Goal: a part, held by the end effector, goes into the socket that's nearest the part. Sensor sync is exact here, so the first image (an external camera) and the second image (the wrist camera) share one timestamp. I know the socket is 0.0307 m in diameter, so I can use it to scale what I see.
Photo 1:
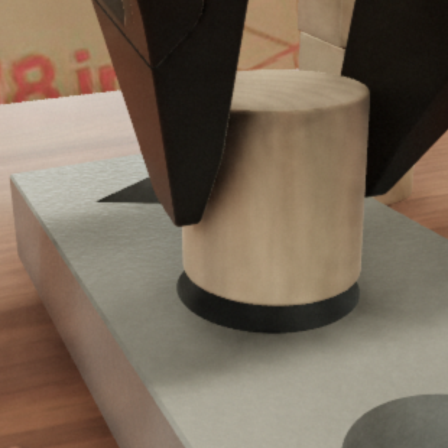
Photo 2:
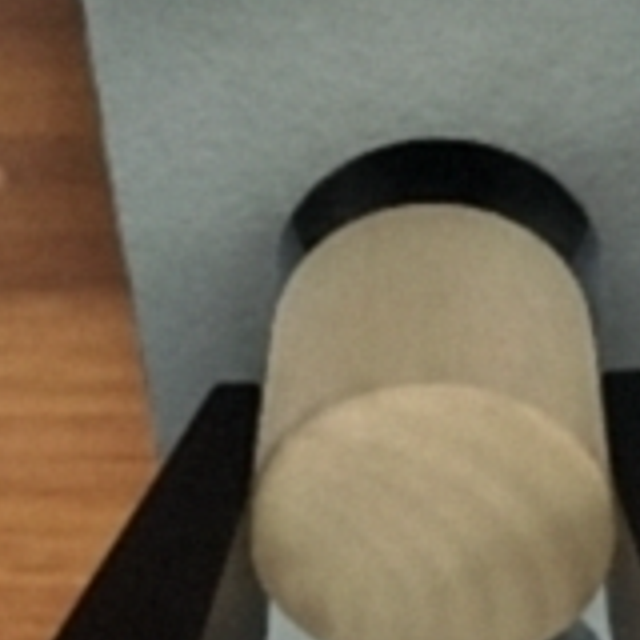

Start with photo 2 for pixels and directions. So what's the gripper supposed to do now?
Move the part 2.5 mm to the near side. Then slide it straight in.

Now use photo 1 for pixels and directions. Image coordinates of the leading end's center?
(270, 265)

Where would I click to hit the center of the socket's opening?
(266, 285)

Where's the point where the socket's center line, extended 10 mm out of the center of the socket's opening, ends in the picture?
(267, 232)

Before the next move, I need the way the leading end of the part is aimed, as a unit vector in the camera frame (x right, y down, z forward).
[0.04, 0.94, 0.34]

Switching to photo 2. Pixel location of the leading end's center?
(431, 340)

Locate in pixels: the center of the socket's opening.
(438, 286)

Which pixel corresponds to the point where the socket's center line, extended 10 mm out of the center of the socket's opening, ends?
(437, 346)

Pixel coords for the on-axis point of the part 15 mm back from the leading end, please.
(432, 434)

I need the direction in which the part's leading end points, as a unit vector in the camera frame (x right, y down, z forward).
[0.03, -0.53, 0.85]

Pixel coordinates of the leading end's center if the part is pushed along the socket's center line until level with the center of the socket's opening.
(432, 309)

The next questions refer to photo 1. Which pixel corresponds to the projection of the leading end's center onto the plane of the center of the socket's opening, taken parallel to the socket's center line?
(269, 293)

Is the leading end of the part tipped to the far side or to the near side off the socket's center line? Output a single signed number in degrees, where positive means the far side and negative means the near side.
-0.9
